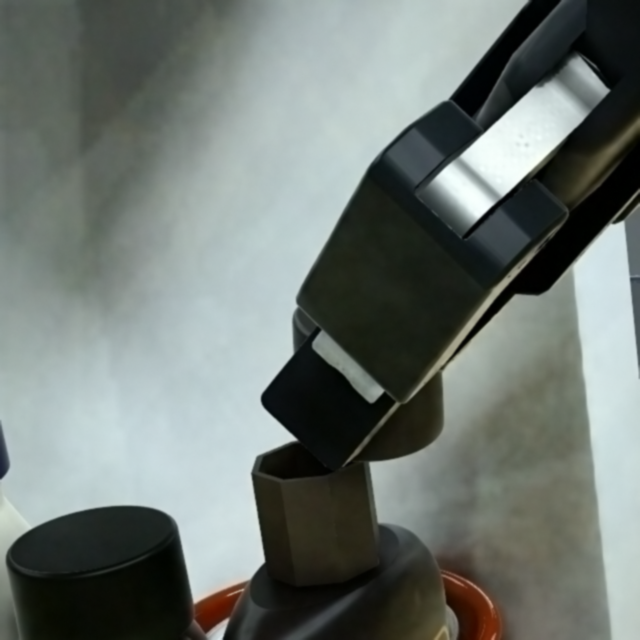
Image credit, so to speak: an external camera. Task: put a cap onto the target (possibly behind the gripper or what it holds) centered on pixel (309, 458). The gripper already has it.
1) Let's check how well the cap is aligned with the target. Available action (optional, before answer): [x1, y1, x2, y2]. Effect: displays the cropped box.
[240, 250, 630, 640]
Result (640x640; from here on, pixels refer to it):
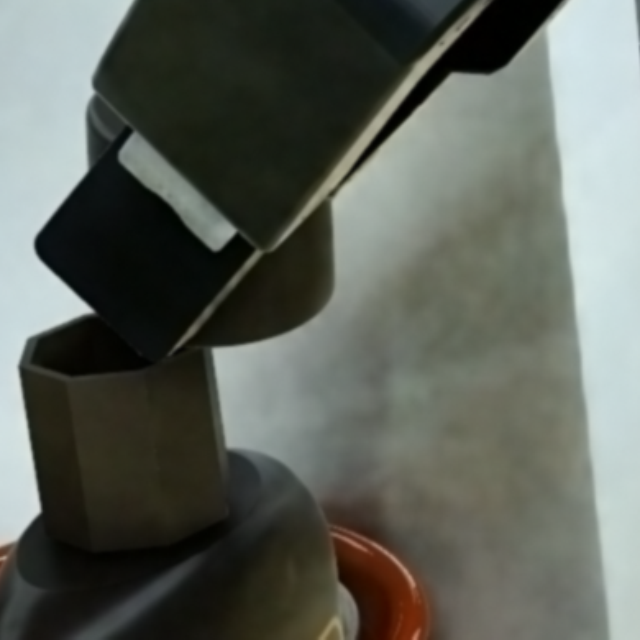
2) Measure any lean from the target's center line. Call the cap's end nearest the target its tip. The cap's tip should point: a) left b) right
b
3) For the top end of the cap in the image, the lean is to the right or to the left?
right
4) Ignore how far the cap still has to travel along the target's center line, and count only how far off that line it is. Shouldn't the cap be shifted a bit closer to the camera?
No
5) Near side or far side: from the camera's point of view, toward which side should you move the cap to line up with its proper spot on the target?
Far side
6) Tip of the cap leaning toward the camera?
No
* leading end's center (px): (214, 289)
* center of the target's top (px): (113, 342)
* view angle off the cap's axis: 62 deg
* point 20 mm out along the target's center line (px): (90, 193)
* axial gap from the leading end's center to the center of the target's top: 6 mm
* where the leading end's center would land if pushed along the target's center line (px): (221, 337)
